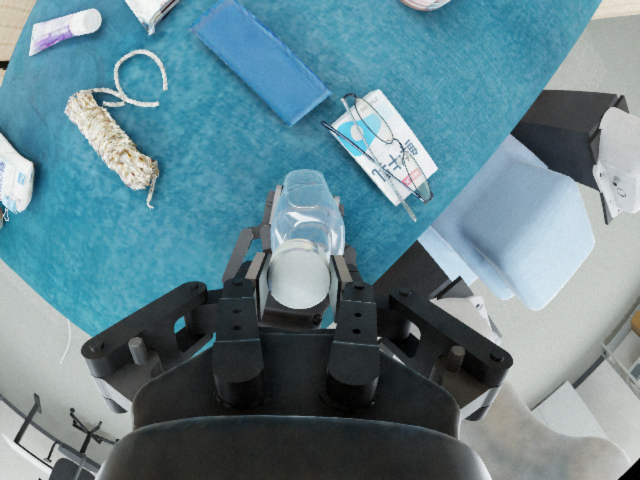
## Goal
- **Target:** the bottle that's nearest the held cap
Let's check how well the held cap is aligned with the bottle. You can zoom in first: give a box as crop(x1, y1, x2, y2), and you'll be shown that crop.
crop(240, 200, 360, 320)
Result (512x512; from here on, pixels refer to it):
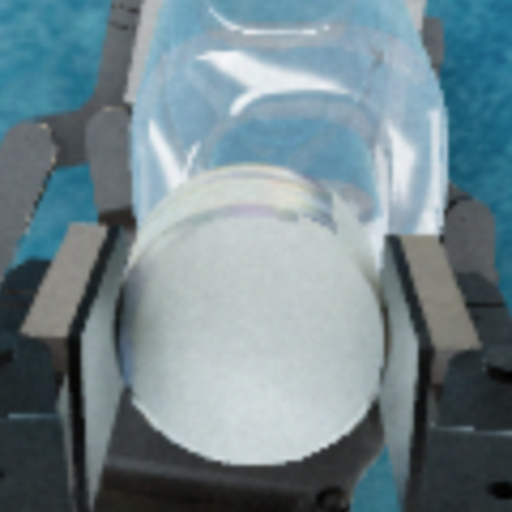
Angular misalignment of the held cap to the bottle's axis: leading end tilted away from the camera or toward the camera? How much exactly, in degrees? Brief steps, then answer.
Leading end at (253, 287)
10 mm back along its center line: (252, 318)
If it were straight, that would be at (253, 326)
The difference has a component of 8.1 px toward the camera
At about 6.79 px/mm, that's 8.1 / 6.79 = 1.2 mm
Its tail end leans asin(1.2 / 10) = 7° that way, so its leading end points away from the camera
=> 7 degrees away
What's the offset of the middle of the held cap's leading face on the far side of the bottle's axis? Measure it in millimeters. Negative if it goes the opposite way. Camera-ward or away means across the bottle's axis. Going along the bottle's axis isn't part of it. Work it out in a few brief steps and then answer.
Leading end at (253, 287), bottle at (295, 267)
Gap along the axis ≈ 2.3 mm
Pushed straight on, it lands at (253, 278)
Its miss has a component of 10.1 px away from the camera
Scale that way ≈ 6.5 px/mm
Offset = 10.1 / 6.5 = 1.6 mm
=> 1.6
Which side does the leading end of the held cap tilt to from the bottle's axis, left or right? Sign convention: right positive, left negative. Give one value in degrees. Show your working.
Leading end at (253, 287)
10 mm back along its center line: (252, 318)
If it were straight, that would be at (253, 326)
The difference has a component of 0.1 px right
At about 7.97 px/mm, that's 0.1 / 7.97 = 0.0 mm
Its tail end leans asin(0.0 / 10) = 0° that way
=> 0
